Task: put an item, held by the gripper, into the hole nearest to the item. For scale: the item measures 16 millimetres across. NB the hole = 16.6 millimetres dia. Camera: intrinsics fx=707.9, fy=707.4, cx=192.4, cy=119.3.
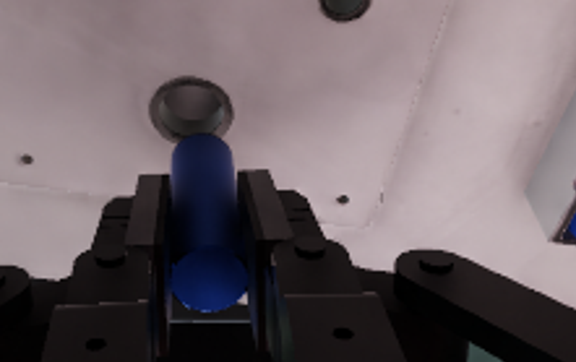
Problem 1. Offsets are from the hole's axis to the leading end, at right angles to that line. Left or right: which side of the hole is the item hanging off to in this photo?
right
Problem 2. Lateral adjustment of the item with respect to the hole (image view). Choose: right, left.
Left
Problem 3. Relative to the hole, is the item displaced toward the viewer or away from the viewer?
Away from the viewer
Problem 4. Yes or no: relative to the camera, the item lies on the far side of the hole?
Yes
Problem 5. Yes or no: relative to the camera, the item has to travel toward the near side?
Yes
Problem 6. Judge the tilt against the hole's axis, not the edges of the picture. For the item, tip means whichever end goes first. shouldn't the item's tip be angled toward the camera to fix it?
yes
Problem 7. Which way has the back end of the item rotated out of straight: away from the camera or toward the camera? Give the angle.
Toward the camera, 10°
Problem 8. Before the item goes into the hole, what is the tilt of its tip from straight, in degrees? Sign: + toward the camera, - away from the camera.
-10°
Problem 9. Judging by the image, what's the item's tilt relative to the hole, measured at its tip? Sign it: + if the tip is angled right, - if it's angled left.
-4°
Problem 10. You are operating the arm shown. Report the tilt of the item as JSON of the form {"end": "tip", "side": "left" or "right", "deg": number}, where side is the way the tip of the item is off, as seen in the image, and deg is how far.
{"end": "tip", "side": "left", "deg": 4}
